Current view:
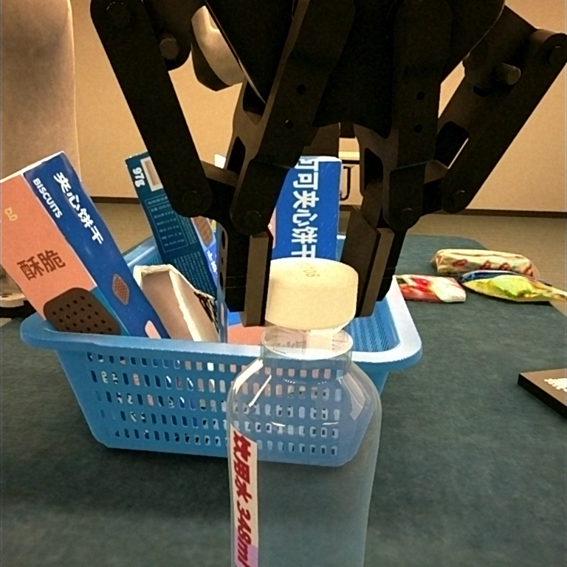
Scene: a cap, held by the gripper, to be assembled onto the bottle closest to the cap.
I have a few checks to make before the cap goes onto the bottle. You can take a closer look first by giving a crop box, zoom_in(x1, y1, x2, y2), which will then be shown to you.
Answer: zoom_in(260, 250, 400, 390)
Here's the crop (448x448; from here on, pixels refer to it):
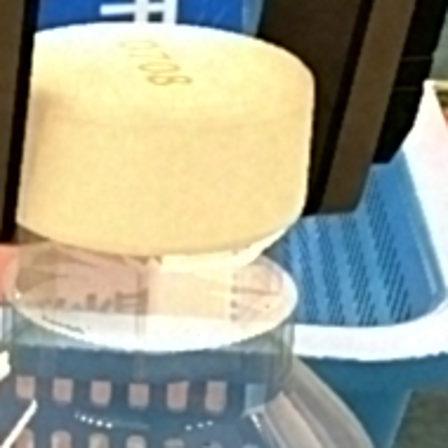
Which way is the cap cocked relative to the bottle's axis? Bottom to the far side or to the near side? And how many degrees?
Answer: 0.3° to the far side
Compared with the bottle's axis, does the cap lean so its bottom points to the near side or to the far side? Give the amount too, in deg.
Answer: 0.3° to the far side
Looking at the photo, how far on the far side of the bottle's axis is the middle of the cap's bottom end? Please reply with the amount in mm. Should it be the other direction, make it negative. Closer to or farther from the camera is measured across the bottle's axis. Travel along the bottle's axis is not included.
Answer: 2.3
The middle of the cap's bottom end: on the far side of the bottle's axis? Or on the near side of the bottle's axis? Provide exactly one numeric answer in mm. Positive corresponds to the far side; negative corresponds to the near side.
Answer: 2.3
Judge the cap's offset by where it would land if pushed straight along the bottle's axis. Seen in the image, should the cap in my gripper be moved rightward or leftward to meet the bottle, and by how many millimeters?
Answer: Rightward, 0.7 mm
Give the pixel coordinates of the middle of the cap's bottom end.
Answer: (146, 199)
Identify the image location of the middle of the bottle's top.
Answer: (151, 220)
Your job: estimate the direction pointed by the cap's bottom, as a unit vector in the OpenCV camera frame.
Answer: [-0.03, 0.95, 0.31]
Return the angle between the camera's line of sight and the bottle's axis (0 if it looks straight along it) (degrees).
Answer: 68.6
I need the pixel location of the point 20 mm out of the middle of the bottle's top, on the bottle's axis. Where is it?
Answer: (159, 50)
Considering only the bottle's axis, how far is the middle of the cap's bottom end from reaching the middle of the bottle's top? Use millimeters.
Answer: 1.6 mm
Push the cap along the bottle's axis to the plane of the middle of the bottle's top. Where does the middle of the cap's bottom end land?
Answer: (146, 212)
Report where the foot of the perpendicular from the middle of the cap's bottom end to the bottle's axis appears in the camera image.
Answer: (152, 207)
